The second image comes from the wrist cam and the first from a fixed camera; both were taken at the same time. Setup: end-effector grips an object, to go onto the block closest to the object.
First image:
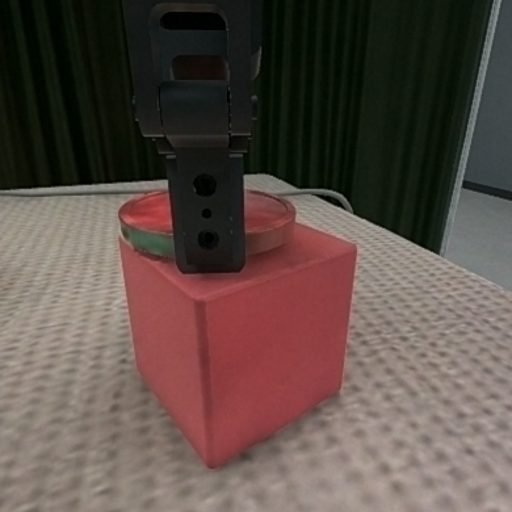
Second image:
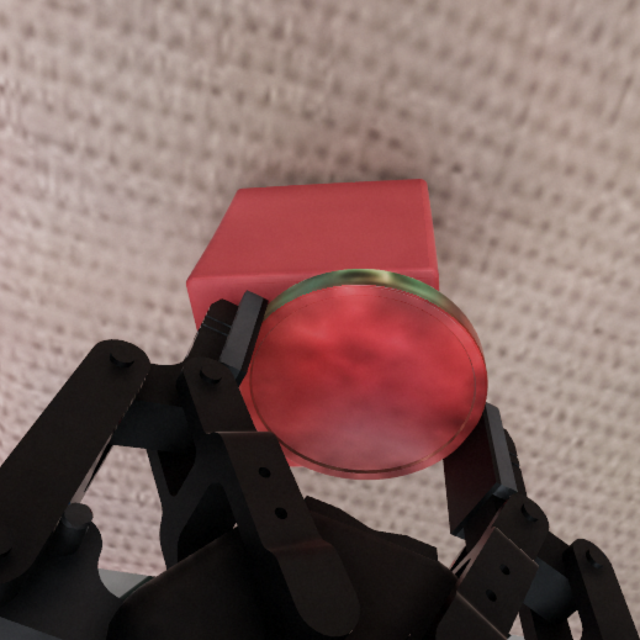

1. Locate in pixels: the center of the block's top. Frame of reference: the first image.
(233, 237)

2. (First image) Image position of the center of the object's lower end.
(210, 225)

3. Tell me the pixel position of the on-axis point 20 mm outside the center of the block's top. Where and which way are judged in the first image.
(232, 188)

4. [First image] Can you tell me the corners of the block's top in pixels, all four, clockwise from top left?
(112, 231), (253, 204), (362, 243), (197, 298)

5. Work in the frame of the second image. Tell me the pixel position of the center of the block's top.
(324, 379)

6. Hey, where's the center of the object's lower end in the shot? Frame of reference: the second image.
(363, 373)

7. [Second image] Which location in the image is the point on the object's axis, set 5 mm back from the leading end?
(363, 384)

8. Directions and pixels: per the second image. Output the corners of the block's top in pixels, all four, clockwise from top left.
(182, 279), (440, 266), (444, 464), (228, 472)

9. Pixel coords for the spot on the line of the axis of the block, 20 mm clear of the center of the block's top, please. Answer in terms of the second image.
(318, 424)

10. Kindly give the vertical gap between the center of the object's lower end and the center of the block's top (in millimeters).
2

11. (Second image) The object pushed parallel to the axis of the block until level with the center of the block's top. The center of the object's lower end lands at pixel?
(364, 368)

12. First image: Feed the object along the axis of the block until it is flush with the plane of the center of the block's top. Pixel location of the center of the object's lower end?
(210, 231)

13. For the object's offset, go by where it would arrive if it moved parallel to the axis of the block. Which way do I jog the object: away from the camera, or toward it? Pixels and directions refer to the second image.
away

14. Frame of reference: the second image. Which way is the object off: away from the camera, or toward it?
toward

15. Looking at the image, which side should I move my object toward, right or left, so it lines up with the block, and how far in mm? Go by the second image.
Left, 12 mm

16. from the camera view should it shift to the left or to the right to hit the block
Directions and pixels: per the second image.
to the left
